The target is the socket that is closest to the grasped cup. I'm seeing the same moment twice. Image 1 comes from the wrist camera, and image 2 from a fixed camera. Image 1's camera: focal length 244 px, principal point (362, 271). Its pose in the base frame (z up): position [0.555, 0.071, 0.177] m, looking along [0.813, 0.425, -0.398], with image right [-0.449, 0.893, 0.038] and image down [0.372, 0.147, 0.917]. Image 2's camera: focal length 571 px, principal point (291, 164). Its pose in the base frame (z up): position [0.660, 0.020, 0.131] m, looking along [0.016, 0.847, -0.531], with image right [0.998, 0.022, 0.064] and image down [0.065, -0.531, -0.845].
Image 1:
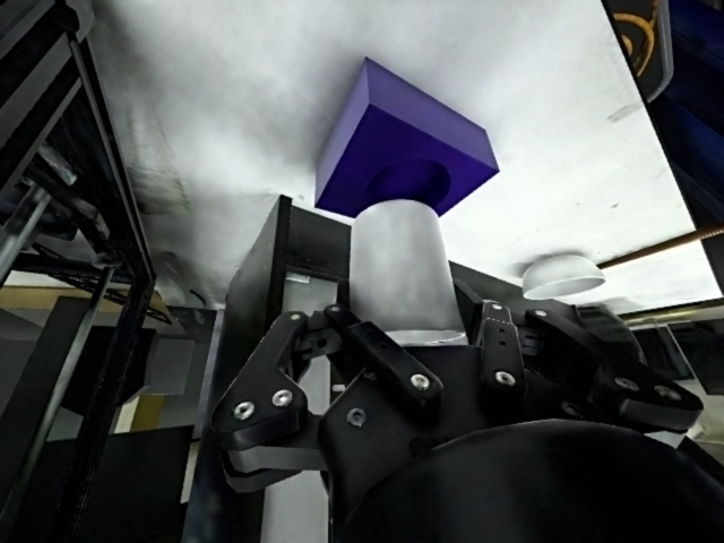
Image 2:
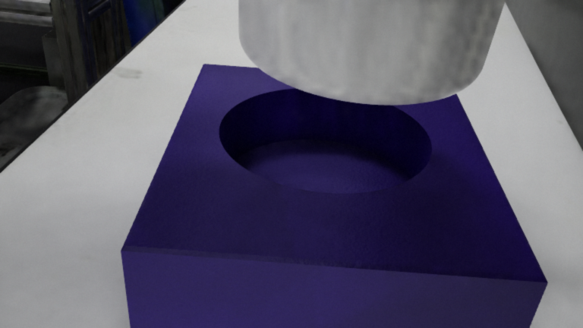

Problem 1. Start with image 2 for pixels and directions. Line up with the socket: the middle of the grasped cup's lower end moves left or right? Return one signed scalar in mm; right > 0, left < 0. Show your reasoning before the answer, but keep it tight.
Leading end at (357, 57), socket at (325, 132)
Gap along the axis ≈ 30.0 mm
Pushed straight in, it lands at (344, 154)
Its miss has a component of 21.7 px right
Scale that way ≈ 3.31 px/mm
Offset = 21.7 / 3.31 = 6.6 mm
Answer: -6.6
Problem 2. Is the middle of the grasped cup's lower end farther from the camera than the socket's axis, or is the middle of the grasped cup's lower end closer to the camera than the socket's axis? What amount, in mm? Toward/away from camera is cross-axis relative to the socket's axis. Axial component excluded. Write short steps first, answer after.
Image 2: leading end at (357, 57), socket at (325, 132)
Image 1: leading end at (394, 224), socket at (407, 192)
Let g be the gap along the axis, d the offset away from image 2's camera, and s the offset to the right in image 2
s ≈ 6.6 mm
In image 2 it looks 20.6 mm out along the axis: 0.88 g + 0.48 d - 0.01 s = 20.6
In image 1 it looks -12.8 mm across the axis (right is positive): 0.67 d - 0.74 s = -12.8
Solving: g = 29.9 mm, d = -11.8 mm
Answer: Closer, 11.8 mm
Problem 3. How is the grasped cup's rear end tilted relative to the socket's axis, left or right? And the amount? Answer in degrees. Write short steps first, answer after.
Leading end at (357, 57)
10 mm back along its center line: (363, 21)
If it were straight, that would be at (362, 21)
The difference has a component of 0.9 px right
At about 3.92 px/mm, that's 0.9 / 3.92 = 0.2 mm
Its rear end leans asin(0.2 / 10) = 1° that way, so its leading end points left
Answer: Right, 1°
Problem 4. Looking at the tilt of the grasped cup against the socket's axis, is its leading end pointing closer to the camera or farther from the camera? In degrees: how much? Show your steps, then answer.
If it were straight, the grasped cup would be seen about 69° from end-on
It's seen about 69° from end-on
Its rear end leans 69 - 69 = 0°
Answer: 0°
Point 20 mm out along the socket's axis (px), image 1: (410, 213)
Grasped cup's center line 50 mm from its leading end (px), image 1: (399, 288)
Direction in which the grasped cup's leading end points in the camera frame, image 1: [-0.02, -0.92, 0.38]
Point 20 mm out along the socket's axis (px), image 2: (331, 73)
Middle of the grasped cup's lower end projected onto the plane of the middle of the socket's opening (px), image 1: (390, 192)
